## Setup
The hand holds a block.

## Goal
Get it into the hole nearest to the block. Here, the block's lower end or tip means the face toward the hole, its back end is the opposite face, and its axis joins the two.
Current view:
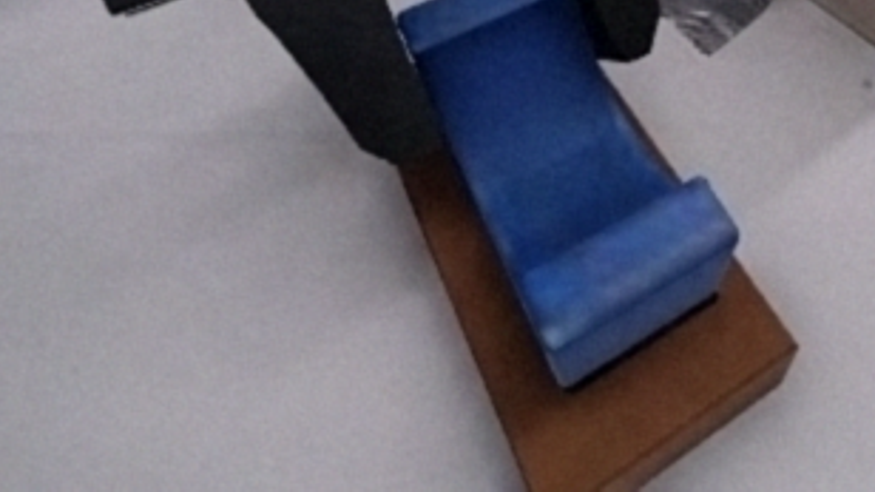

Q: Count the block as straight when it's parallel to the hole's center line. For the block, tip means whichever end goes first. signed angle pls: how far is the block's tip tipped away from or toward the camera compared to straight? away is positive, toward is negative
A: +7.3°
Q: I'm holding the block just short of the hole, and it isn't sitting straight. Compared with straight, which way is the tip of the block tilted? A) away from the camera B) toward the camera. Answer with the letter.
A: A
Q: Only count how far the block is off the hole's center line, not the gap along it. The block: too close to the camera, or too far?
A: Too close
